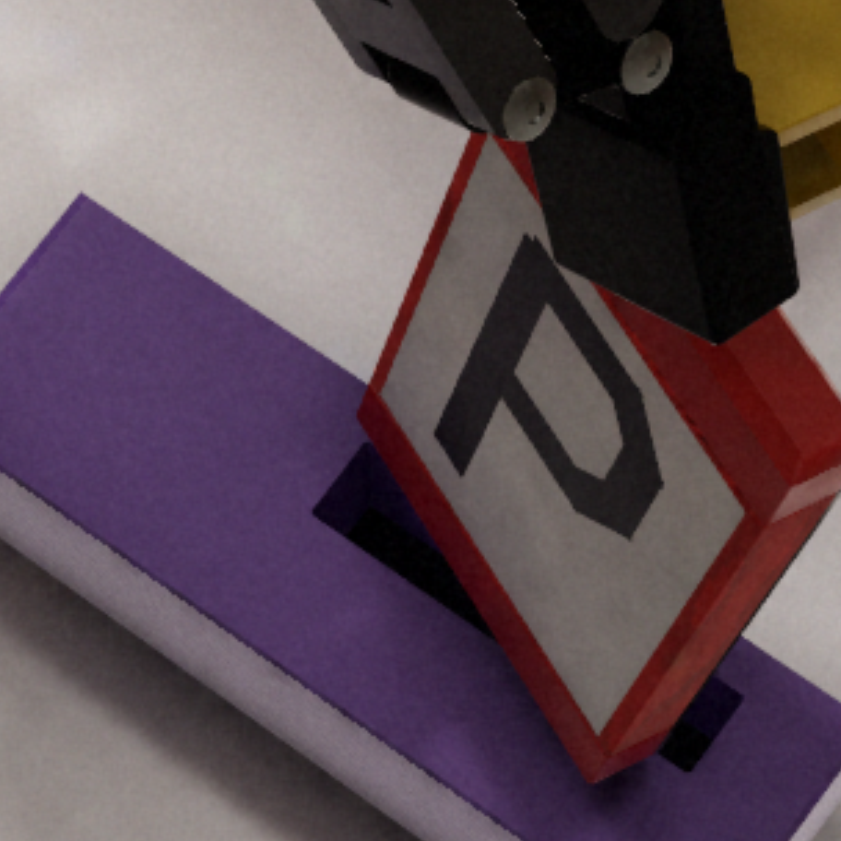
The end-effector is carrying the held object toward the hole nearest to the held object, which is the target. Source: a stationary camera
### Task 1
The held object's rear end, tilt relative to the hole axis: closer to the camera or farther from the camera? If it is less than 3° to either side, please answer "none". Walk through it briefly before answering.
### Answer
Lower end at [502, 582]
50 mm back along its center line: [631, 343]
If it were straight, that would be at [512, 412]
The difference has a component of 82.3 px farther from the camera
At about 11.54 px/mm, that's 82.3 / 11.54 = 7.1 mm
Its rear end leans asin(7.1 / 50) = 8° that way, so its lower end points closer to the camera
So: Farther
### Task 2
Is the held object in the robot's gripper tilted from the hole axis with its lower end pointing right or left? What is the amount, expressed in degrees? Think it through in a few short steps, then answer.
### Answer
Lower end at [502, 582]
50 mm back along its center line: [631, 343]
If it were straight, that would be at [512, 412]
The difference has a component of 115.2 px right
At about 12.49 px/mm, that's 115.2 / 12.49 = 9.2 mm
Its rear end leans asin(9.2 / 50) = 11° that way, so its lower end points left
So: Left, 11°
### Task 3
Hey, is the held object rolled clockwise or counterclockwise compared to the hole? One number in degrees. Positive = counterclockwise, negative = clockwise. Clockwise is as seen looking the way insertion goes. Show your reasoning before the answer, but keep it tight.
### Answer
Across its lower end, its midline runs from [387, 402] to [623, 771]
Matched to the hole, that would run from [322, 451] to [688, 717]
So it's rolled about 24° clockwise
So: -24
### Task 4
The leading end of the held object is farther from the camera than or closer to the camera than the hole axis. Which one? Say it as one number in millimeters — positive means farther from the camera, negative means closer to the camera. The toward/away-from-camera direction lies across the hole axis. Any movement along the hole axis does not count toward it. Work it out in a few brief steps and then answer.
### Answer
Lower end at [502, 582], hole at [523, 603]
Gap along the axis ≈ 3.4 mm
Pushed straight in, it lands at [502, 592]
Its miss has a component of 9.6 px farther from the camera
Scale that way ≈ 10.14 px/mm
Offset = 9.6 / 10.14 = 0.9 mm
So: 0.9
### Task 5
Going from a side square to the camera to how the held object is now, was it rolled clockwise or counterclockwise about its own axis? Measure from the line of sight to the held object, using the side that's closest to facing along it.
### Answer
Clockwise
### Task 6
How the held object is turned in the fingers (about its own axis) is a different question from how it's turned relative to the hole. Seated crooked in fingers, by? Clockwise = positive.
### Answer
+8°
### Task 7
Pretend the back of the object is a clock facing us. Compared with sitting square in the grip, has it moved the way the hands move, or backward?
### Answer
It has moved the way the hands move, 8°.
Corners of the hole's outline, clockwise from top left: [366, 439], [745, 697], [688, 774], [309, 513]
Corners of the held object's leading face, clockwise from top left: [352, 418], [423, 385], [659, 753], [586, 789]
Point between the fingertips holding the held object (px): [792, 202]
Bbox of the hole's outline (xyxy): [309, 439, 745, 774]
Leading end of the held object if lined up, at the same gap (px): [524, 593]
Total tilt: 13°
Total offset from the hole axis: 2.3 mm
